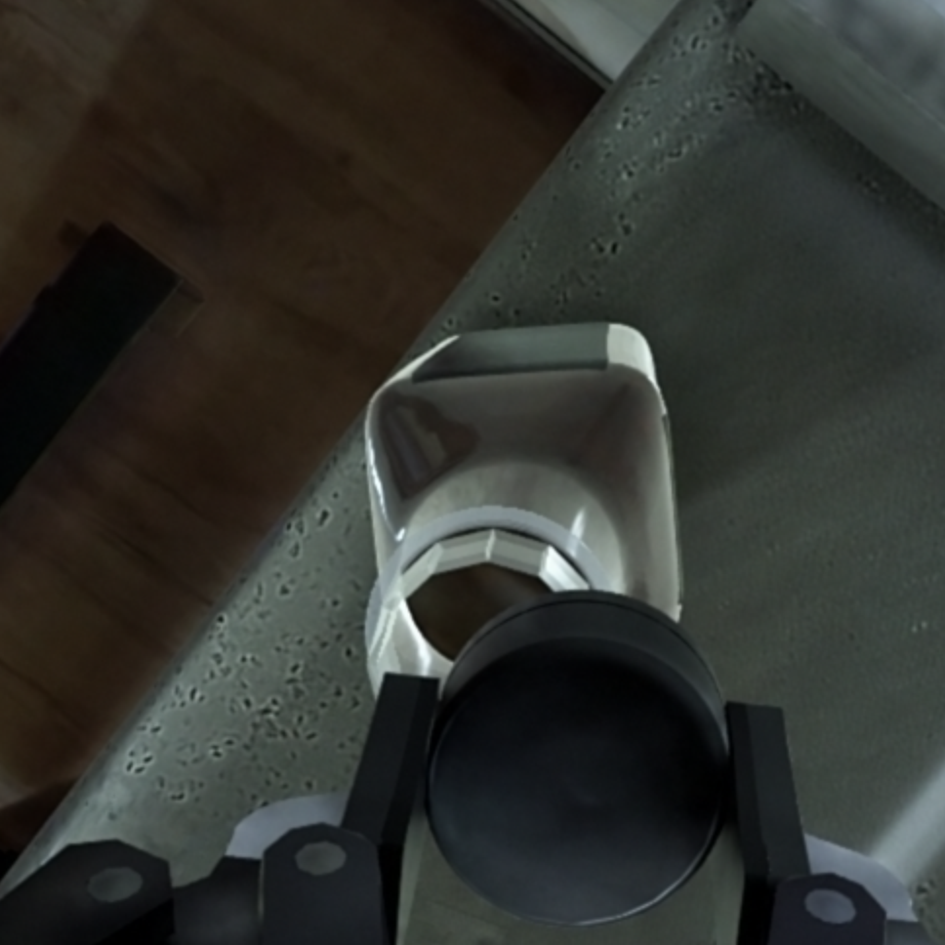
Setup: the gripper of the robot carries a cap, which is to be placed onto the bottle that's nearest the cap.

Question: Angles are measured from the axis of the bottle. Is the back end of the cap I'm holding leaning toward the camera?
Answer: No.
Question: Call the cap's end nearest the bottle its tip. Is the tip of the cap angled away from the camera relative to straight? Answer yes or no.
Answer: no
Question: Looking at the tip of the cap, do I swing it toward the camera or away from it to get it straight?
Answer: Away
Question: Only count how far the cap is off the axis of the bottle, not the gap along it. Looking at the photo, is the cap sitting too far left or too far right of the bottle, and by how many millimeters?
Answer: Too far right, 14.4 mm
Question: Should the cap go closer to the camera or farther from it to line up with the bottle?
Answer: Closer
